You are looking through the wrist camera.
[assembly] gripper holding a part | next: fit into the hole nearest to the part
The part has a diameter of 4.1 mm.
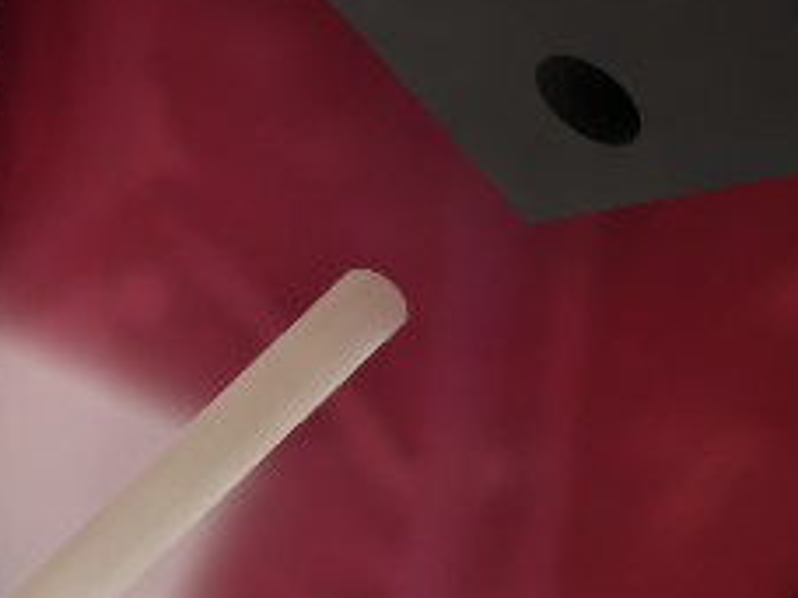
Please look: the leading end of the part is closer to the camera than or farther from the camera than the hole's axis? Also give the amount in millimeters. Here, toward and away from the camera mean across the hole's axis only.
0 mm
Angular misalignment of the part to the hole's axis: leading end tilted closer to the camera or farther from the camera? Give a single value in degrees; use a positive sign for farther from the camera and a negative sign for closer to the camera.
7
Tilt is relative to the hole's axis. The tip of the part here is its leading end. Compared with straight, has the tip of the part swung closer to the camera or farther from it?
farther
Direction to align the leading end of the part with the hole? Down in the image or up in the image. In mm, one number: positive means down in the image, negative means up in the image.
0
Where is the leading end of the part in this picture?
(381, 292)
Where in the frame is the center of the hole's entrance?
(586, 100)
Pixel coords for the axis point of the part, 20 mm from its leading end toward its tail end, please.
(129, 533)
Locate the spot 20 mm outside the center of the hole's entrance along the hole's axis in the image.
(316, 351)
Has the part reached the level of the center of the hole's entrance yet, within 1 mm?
No
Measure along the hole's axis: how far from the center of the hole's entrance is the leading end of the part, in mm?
15 mm
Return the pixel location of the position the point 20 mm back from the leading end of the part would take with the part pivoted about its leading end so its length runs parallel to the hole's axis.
(119, 535)
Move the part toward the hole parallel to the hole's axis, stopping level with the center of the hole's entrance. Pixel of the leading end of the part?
(585, 103)
